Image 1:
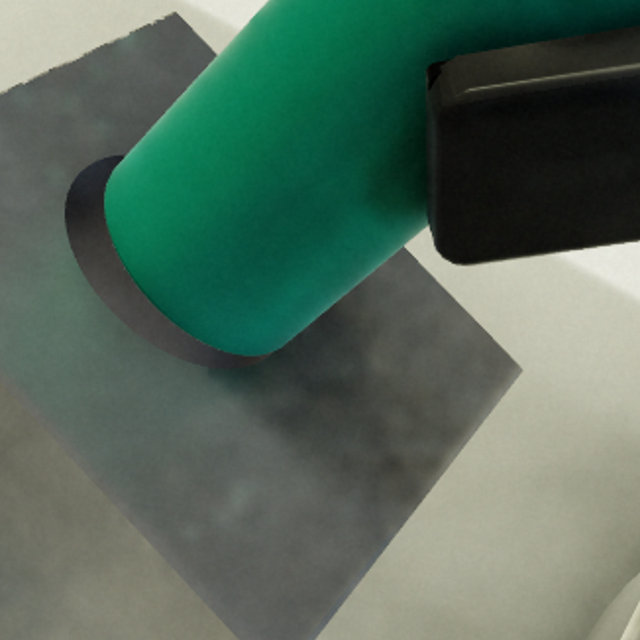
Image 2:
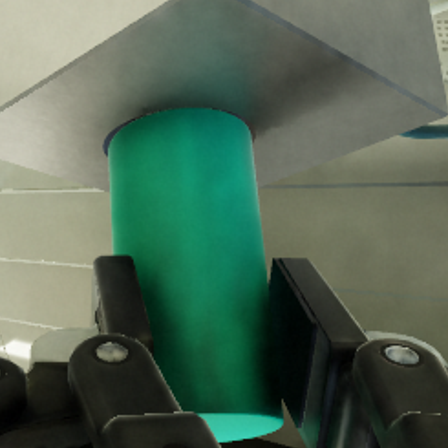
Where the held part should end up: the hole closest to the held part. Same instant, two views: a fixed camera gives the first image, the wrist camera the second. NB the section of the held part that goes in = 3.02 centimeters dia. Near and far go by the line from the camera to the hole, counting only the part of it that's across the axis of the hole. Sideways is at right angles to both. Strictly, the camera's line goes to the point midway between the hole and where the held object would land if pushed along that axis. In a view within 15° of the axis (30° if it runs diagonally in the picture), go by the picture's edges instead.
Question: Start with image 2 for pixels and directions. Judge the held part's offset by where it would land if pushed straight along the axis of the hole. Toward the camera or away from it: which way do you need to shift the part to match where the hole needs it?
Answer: Away

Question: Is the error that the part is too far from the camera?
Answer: No

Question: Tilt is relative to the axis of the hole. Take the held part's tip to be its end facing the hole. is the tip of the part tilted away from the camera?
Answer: yes

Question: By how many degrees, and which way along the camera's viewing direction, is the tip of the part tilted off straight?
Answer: 5° away from the camera
